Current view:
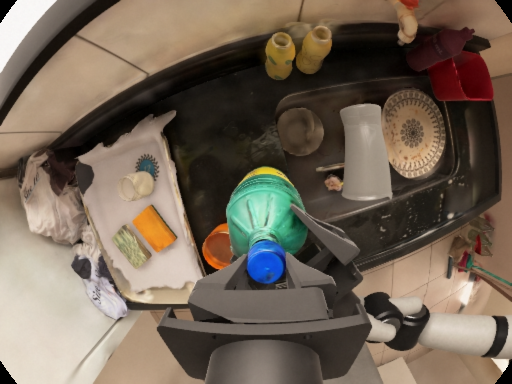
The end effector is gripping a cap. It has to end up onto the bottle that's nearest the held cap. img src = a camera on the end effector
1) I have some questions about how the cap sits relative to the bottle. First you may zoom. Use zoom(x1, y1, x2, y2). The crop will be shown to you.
zoom(230, 190, 330, 290)
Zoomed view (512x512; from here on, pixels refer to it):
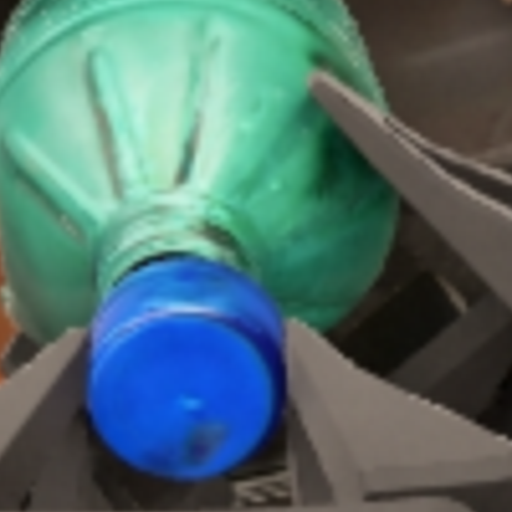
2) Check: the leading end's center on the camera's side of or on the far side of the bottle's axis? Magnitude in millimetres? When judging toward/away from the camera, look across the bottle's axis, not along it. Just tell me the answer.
4.3 mm to the far side
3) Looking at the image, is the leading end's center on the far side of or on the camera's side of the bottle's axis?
far side
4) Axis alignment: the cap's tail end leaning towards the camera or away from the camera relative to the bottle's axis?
towards
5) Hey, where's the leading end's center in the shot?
[188, 347]
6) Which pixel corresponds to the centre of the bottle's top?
[178, 317]
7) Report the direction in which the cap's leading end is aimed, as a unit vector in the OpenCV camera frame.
[0.06, -0.11, 0.99]
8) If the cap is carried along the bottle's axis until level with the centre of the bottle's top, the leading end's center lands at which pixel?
[188, 339]
